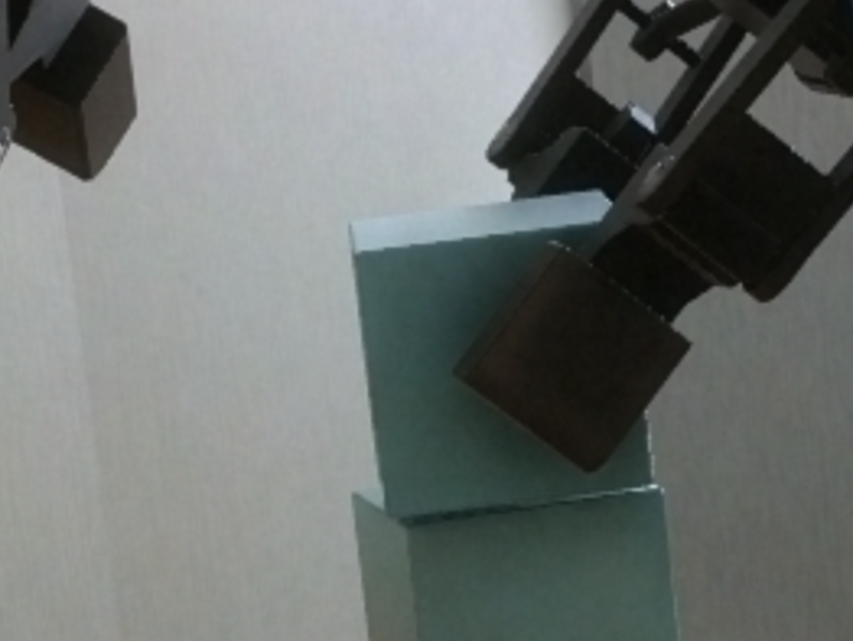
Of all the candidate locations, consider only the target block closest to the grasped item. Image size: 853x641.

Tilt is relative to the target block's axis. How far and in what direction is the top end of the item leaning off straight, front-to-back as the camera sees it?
2° toward the camera

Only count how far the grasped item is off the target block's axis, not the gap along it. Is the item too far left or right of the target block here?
right

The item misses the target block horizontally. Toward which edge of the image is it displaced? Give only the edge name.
right
